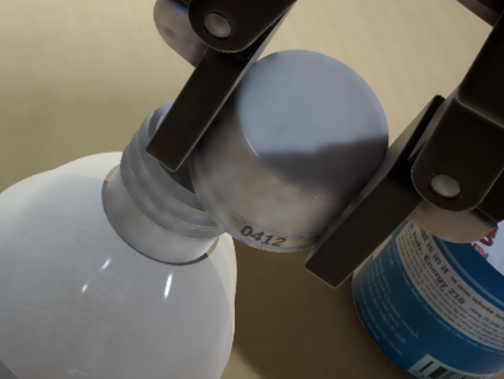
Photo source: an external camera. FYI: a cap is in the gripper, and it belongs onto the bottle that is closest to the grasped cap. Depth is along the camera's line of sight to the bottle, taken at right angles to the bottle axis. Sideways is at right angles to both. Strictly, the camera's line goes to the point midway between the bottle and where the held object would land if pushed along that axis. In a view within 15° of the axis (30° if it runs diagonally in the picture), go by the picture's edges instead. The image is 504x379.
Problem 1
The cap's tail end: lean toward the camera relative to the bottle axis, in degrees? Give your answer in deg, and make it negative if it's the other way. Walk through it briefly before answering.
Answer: If it were straight, the cap would be seen about 49° from end-on
It's seen about 33° from end-on
Its tail end leans 49 - 33 = 16° toward the camera, so its leading end points away from the camera
Answer: +16
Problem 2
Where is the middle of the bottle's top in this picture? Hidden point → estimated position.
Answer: (206, 149)
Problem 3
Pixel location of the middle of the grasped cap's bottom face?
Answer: (269, 174)
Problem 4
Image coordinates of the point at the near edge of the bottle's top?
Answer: (178, 184)
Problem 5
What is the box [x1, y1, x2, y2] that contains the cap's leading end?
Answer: [188, 100, 347, 253]
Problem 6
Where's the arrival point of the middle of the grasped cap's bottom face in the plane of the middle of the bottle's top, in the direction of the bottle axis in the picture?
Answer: (257, 189)
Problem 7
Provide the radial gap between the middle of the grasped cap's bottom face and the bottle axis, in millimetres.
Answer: 12.6 mm
